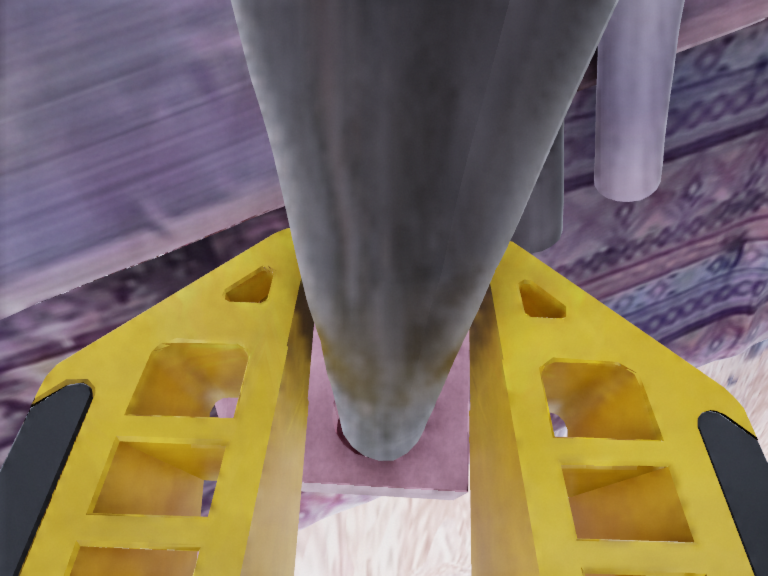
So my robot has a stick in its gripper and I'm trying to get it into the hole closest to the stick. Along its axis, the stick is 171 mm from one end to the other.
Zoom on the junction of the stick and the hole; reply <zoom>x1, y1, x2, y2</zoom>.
<zoom>270, 320, 490, 540</zoom>
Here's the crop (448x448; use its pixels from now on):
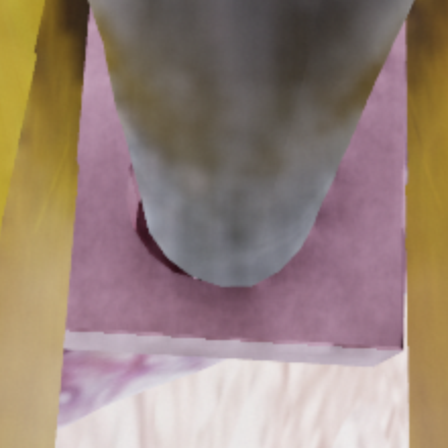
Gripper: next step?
Shift the stick 2 mm left and 3 mm up in the image. Then push it straight in.
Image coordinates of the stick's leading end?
(230, 198)
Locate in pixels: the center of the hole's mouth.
(212, 192)
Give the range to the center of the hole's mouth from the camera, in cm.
19.4 cm
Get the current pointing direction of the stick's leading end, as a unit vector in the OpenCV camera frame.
[-0.02, 0.35, 0.94]
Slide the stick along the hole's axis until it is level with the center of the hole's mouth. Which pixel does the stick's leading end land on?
(227, 216)
